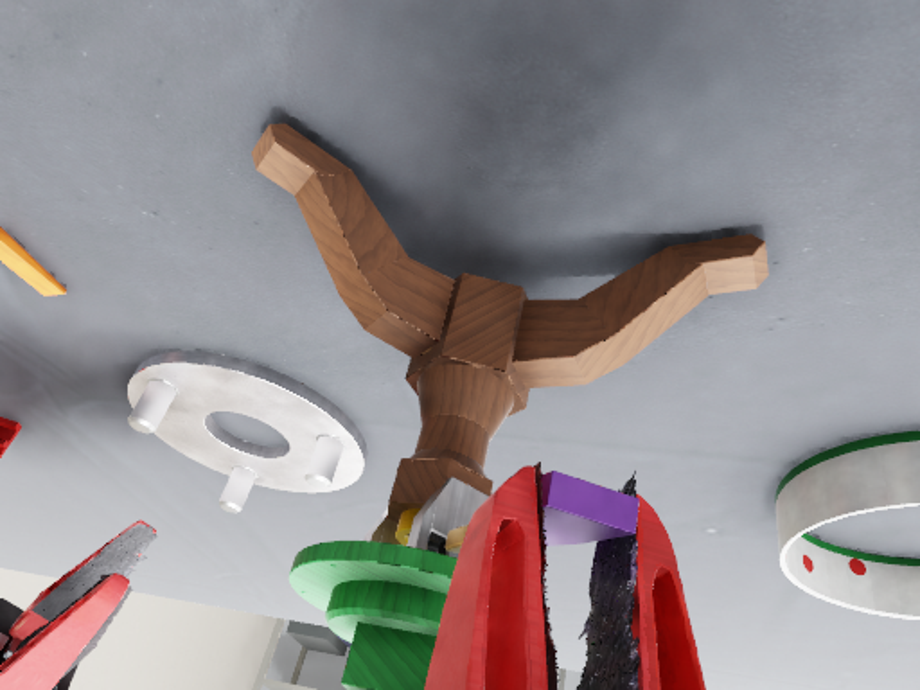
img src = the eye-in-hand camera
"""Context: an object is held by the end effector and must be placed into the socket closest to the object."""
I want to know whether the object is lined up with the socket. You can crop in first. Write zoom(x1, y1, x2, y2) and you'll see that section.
zoom(350, 440, 530, 620)
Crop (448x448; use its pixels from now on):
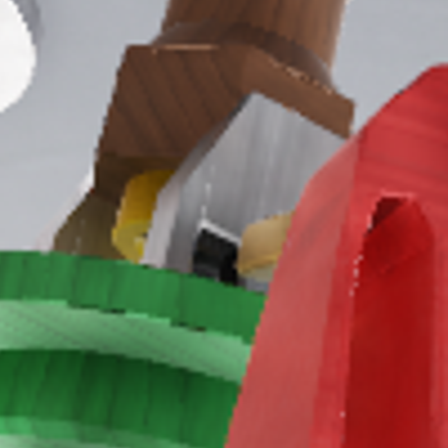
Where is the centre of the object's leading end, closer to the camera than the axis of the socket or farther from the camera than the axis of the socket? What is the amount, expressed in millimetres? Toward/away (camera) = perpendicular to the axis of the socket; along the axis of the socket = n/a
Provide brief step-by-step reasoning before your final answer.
Leading end at x=252, y=254, socket at x=219, y=263
Gap along the axis ≈ 5.4 mm
Pushed straight in, it lands at x=222, y=263
Its miss has a component of 2.8 px farther from the camera
Scale that way ≈ 7.73 px/mm
Offset = 2.8 / 7.73 = 0.4 mm
Answer: 0.4 mm farther
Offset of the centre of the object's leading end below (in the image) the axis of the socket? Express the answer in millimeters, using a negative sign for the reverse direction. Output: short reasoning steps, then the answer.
Leading end at x=252, y=254, socket at x=219, y=263
Gap along the axis ≈ 5.4 mm
Pushed straight in, it lands at x=222, y=263
Its miss has a component of 1.5 px down in the image
Scale that way ≈ 9.94 px/mm
Offset = 1.5 / 9.94 = 0.2 mm
Answer: 0.2
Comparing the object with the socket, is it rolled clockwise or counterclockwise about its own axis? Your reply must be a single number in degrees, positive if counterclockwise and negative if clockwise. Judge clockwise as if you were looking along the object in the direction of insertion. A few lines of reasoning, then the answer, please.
Across its leading end, its midline runs from x=247, y=279 to x=258, y=230
Matched to the socket, that would run from x=245, y=278 to x=260, y=231
So it's rolled about 4° counterclockwise
Answer: 4
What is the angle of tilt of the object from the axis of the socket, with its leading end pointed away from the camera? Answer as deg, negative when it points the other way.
19
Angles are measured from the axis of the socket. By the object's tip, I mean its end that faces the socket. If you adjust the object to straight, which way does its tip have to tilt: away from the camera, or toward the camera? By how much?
Toward the camera, 19 degrees
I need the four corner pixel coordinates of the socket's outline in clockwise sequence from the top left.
x=203, y=225, x=247, y=247, x=235, y=301, x=190, y=279
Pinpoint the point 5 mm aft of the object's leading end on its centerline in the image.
x=268, y=250
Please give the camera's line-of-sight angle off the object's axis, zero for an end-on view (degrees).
19
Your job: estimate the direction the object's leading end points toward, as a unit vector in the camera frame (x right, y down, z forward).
[-0.32, 0.34, 0.88]
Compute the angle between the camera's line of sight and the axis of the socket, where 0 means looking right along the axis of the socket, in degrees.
37
